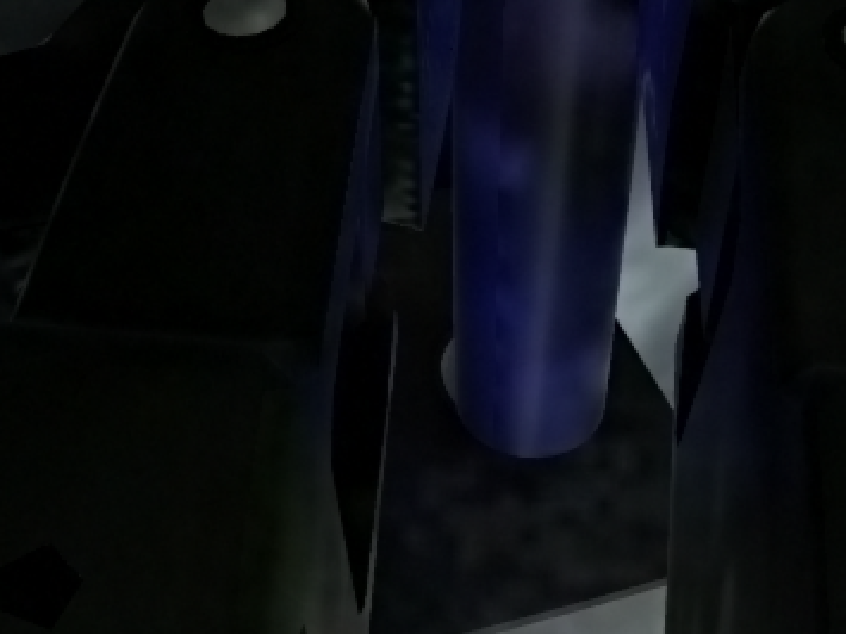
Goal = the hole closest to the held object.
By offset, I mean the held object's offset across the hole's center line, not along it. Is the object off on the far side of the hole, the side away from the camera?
No
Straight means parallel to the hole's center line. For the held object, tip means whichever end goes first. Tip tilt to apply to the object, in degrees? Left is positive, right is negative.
+9°
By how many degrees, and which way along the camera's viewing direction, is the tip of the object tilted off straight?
3° away from the camera
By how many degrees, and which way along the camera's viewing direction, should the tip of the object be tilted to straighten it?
3° toward the camera
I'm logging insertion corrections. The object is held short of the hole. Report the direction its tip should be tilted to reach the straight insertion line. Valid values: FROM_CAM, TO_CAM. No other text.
TO_CAM
